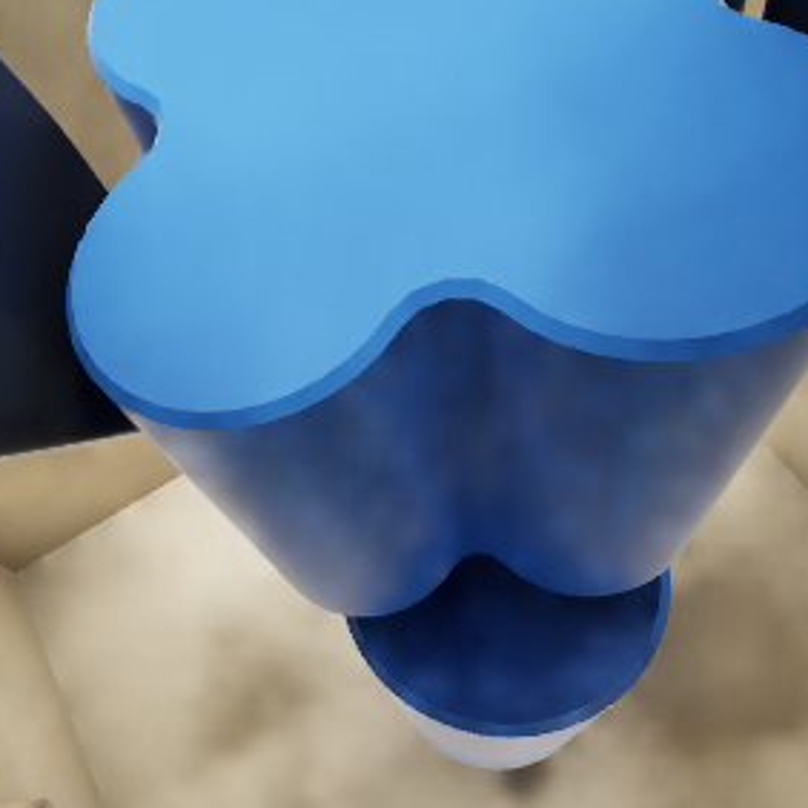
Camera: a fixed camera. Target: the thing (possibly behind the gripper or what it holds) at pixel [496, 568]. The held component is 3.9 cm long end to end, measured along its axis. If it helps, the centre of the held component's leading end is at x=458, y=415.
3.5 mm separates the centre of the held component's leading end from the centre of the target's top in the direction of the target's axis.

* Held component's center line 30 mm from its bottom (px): x=431, y=191
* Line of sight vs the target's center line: 16°
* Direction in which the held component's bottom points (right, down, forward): [0.26, 0.35, 0.90]
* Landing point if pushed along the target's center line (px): x=459, y=431

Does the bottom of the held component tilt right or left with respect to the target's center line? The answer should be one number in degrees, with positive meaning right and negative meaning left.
1

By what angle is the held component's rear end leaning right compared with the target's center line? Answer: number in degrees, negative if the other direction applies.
-1

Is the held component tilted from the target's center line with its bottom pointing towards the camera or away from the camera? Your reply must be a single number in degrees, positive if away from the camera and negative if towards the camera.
1

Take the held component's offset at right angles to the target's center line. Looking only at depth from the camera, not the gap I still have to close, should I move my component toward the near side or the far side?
Toward the near side.

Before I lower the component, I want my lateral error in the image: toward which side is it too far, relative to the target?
The left.

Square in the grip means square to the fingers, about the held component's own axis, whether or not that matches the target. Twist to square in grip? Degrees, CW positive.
-3°

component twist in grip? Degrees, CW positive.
+3°
